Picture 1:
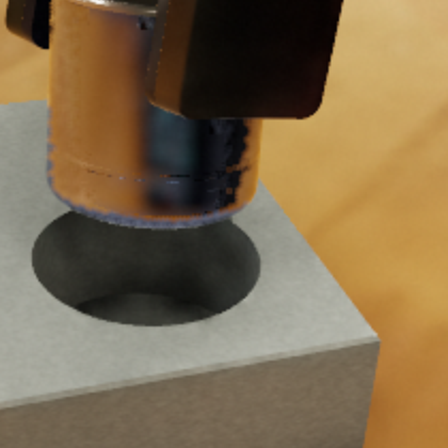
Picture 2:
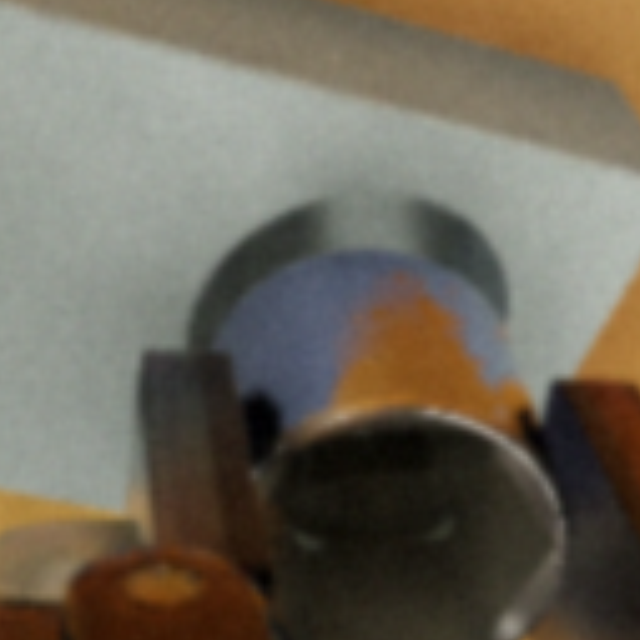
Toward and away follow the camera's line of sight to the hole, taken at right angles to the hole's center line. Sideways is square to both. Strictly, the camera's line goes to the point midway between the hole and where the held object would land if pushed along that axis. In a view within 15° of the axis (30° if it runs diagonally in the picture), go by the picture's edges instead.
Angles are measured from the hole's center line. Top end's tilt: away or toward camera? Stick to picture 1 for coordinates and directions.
away
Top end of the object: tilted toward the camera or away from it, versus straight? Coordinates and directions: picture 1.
Away
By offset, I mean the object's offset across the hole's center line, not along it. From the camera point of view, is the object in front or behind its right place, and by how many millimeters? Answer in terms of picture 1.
Behind, 1.9 mm
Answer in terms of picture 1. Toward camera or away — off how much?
1.9 mm away from the camera.
